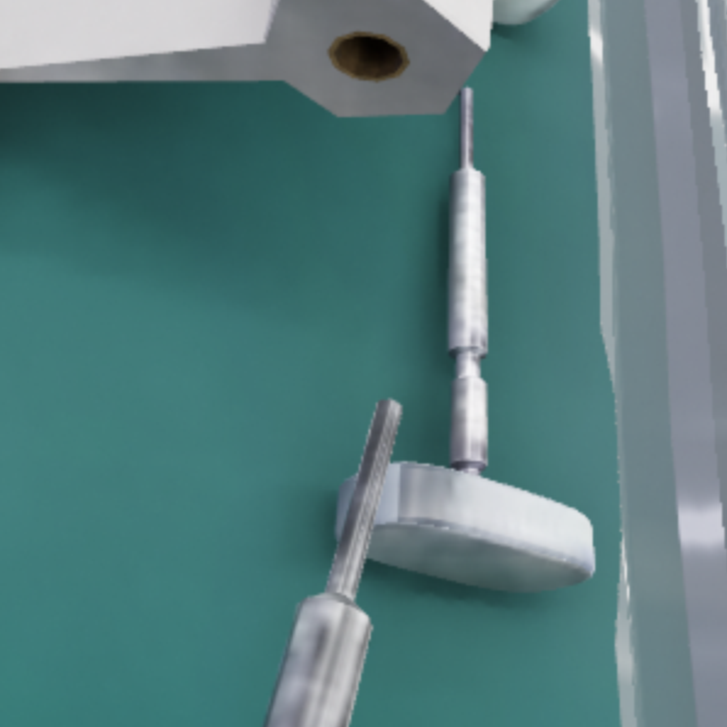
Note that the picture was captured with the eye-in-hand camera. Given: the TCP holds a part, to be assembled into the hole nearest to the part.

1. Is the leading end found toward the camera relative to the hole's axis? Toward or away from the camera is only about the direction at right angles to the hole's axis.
No
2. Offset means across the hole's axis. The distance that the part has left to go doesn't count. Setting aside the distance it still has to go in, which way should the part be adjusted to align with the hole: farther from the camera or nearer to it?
Nearer
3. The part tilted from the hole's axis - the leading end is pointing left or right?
Right
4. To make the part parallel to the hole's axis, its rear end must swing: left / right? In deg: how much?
Right, 8°
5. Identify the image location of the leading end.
(390, 402)
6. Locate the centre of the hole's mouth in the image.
(368, 57)
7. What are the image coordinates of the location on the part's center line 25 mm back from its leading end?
(313, 696)
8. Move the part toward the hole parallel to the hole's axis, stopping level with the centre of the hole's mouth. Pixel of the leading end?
(426, 91)
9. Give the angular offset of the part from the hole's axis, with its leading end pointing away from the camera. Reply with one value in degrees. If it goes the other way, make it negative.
13
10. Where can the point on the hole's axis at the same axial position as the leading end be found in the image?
(320, 376)
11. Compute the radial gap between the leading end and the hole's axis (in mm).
8 mm
